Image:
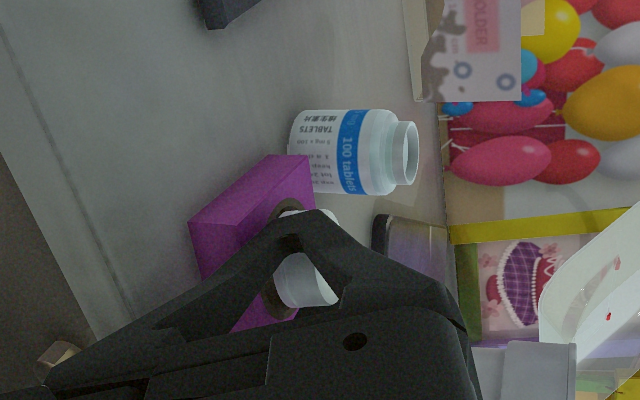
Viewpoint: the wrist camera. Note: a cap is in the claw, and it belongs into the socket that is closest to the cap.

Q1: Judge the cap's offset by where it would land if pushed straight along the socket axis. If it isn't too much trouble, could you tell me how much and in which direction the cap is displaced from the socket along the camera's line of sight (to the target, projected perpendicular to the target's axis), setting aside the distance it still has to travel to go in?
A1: 2 mm toward the camera
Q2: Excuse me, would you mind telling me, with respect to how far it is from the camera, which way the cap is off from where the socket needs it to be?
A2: Too near the camera
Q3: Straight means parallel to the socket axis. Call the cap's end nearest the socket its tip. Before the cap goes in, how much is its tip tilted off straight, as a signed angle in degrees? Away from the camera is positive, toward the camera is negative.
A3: -2°
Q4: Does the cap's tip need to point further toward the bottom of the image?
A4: No
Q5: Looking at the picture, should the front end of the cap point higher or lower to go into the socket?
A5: higher
